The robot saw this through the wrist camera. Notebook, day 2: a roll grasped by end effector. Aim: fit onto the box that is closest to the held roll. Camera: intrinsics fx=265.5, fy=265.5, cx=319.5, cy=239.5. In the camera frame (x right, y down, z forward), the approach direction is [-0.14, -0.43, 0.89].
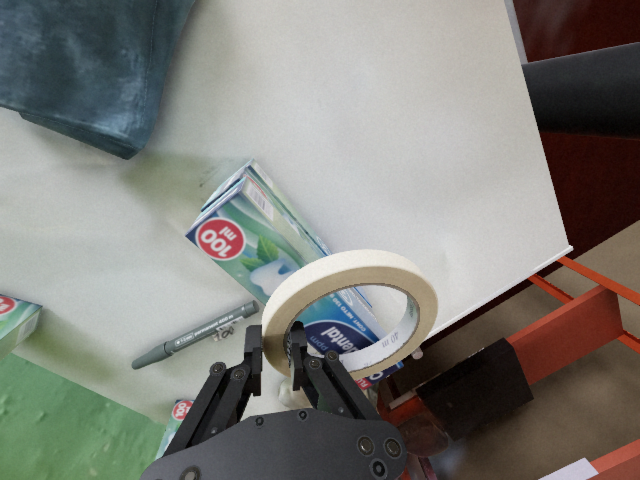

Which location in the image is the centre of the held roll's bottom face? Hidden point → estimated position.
(347, 317)
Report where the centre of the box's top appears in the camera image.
(316, 314)
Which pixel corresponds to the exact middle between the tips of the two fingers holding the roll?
(274, 328)
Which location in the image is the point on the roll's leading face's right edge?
(427, 294)
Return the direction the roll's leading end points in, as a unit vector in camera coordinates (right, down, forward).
[-0.18, -0.55, 0.81]
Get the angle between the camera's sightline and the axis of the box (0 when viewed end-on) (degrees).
42
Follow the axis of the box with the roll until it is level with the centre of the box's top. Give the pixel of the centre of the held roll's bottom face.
(344, 306)
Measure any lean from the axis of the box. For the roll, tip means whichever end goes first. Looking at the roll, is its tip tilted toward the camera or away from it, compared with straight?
toward
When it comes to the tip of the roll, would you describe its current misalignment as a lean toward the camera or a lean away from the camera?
Toward
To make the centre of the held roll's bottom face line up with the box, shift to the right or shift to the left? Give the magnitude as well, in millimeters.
18.8 mm left
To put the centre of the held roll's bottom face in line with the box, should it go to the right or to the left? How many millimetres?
18.8 mm left
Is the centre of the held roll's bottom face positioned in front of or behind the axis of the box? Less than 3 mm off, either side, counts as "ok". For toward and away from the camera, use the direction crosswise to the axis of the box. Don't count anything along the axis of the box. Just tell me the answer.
ok
